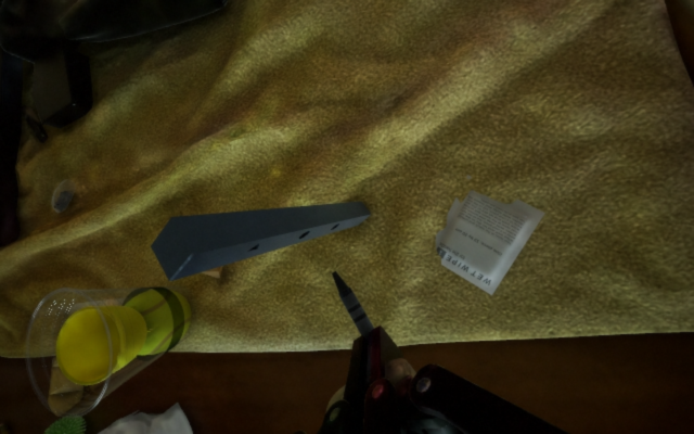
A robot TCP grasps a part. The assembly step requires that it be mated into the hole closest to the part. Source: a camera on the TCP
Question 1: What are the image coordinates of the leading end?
[333, 271]

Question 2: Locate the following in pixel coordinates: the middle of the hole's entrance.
[304, 234]

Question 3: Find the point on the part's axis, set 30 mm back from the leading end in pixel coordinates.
[361, 320]

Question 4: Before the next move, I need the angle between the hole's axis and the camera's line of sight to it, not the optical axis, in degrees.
77°

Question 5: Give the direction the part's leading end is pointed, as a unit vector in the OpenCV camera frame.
[-0.51, -0.82, 0.26]

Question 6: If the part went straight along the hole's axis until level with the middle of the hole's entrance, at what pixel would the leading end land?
[306, 232]

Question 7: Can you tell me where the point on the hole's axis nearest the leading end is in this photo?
[331, 273]

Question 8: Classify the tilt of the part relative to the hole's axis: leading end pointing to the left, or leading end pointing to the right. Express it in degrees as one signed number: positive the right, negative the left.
5

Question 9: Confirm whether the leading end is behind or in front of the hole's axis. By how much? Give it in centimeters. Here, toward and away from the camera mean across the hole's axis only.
Hard to tell from this view: probably between 1.10 cm in front and 0.10 cm behind. I'd look again from closer, or from another side.
